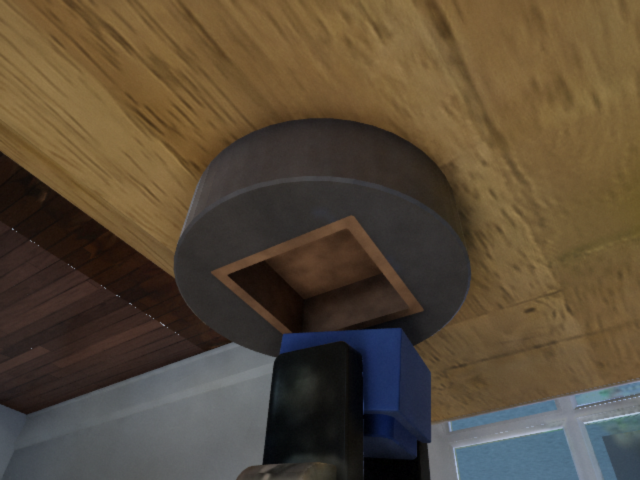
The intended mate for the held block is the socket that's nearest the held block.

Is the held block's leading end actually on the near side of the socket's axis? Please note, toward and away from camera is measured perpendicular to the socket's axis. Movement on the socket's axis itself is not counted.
no
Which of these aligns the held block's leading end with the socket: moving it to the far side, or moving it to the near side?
near side
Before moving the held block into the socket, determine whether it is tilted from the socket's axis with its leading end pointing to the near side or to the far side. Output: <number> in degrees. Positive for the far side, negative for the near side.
-11
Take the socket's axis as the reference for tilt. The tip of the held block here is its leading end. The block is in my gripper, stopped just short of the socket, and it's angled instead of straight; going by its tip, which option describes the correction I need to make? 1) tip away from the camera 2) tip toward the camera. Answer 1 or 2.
1
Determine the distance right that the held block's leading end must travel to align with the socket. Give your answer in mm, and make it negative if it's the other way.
-10
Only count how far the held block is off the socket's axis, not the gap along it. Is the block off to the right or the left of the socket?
It's off to the right.
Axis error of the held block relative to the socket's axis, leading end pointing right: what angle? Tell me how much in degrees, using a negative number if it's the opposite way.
5
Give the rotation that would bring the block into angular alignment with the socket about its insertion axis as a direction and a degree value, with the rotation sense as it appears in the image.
anticlockwise 9 deg
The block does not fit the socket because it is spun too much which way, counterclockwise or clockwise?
clockwise
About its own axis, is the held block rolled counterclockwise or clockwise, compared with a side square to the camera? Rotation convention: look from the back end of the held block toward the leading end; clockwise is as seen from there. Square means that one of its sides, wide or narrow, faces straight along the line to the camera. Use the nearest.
counterclockwise
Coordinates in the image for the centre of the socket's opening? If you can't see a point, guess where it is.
(320, 291)
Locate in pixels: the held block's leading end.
(359, 353)
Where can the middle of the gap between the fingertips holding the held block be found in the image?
(351, 374)
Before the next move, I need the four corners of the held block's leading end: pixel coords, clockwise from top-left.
(282, 333), (401, 327), (431, 371), (328, 373)
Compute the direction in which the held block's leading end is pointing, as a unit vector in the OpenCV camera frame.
[0.12, -0.83, 0.54]
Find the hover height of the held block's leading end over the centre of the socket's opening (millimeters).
5 mm
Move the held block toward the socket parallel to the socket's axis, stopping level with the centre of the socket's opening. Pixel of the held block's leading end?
(359, 337)
